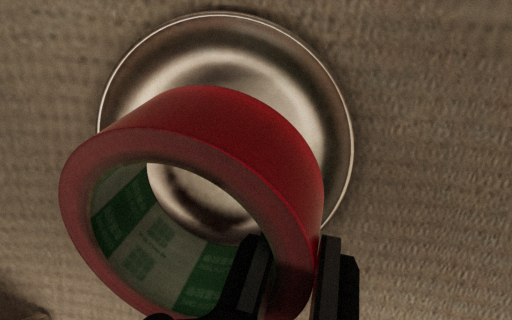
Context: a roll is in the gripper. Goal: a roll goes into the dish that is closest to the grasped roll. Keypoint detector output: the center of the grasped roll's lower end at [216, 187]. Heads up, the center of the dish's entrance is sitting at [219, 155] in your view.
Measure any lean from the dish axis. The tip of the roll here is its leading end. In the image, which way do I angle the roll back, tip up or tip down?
Tip down

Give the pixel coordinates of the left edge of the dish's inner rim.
[100, 151]

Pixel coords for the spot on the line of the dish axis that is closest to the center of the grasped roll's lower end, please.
[211, 165]

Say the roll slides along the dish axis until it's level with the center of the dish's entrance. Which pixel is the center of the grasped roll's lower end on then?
[223, 175]

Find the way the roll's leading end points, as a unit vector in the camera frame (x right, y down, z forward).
[0.28, -0.50, 0.82]

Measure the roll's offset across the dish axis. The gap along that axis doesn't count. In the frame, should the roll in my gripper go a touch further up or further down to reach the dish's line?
up

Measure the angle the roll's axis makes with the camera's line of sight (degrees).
40.5°

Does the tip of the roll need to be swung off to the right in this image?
No.

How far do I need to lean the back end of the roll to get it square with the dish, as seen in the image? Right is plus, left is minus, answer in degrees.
8.8°

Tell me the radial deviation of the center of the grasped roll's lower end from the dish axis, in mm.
11.3 mm

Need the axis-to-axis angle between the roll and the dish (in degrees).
15.9°
